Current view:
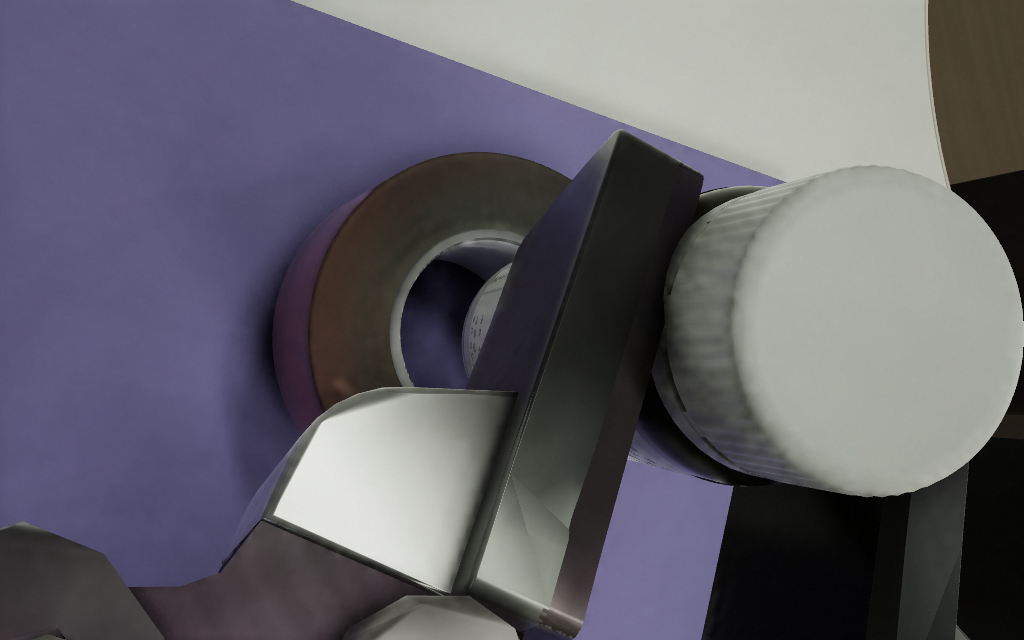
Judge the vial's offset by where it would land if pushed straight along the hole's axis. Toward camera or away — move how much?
4 mm toward the camera.
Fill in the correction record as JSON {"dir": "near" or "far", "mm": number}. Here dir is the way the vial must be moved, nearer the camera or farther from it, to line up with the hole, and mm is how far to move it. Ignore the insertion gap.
{"dir": "near", "mm": 4}
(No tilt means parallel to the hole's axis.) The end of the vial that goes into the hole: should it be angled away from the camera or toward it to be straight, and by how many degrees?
Toward the camera, 10°
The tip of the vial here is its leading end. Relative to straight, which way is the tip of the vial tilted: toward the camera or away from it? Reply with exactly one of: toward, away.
away
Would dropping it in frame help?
No
